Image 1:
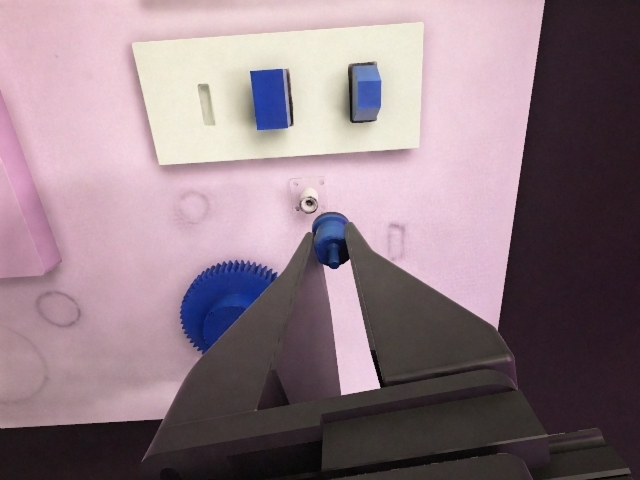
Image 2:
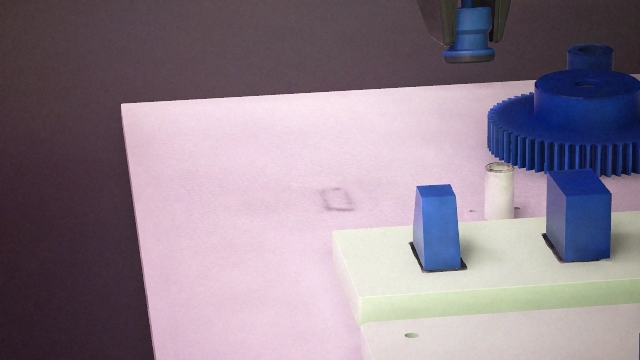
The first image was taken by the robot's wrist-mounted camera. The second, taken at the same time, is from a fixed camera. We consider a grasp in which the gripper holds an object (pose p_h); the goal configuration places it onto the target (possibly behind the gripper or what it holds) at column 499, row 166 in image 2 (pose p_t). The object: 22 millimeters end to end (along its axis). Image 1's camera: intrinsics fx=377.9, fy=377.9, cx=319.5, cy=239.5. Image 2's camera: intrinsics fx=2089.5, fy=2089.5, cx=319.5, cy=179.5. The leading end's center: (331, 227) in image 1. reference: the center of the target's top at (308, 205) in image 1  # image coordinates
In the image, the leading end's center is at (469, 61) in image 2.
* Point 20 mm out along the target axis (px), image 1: (307, 220)
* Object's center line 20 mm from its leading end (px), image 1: (334, 261)
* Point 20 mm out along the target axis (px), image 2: (500, 98)
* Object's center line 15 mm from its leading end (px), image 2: (467, 7)
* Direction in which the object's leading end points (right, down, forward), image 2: [0.05, 0.99, 0.10]
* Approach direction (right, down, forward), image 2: [0.02, 0.95, 0.32]
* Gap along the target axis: 31.1 mm
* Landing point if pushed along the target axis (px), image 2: (469, 169)
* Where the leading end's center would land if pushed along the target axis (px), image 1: (328, 202)
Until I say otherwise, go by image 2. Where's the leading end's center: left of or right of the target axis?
Left
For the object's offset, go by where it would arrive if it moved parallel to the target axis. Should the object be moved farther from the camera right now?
Yes
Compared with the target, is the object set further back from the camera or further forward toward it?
Further forward
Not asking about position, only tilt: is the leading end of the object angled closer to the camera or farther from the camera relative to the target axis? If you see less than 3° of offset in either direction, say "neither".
Closer
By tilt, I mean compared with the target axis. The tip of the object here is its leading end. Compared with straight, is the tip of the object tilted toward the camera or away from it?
The tip is tilted 13° toward the camera.
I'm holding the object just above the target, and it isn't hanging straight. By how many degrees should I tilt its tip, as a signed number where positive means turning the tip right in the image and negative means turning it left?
-3°
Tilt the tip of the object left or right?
Left
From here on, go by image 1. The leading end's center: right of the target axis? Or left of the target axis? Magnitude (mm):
Right, 8.8 mm
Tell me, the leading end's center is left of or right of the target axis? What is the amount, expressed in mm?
Right, 8.8 mm
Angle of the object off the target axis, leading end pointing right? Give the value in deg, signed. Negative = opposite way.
0
